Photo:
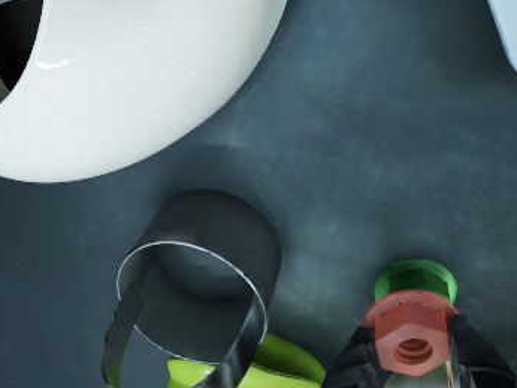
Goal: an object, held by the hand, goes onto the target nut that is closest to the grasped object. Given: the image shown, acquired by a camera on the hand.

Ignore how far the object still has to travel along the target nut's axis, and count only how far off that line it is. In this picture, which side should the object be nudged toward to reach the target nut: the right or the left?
It should be nudged toward the right.

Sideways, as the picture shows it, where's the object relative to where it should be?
Too far left

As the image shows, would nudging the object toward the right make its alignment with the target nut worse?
No

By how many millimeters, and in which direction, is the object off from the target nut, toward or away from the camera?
7.4 mm toward the camera

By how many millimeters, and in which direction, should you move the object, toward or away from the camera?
7.4 mm away from the camera

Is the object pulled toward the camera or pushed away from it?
pulled
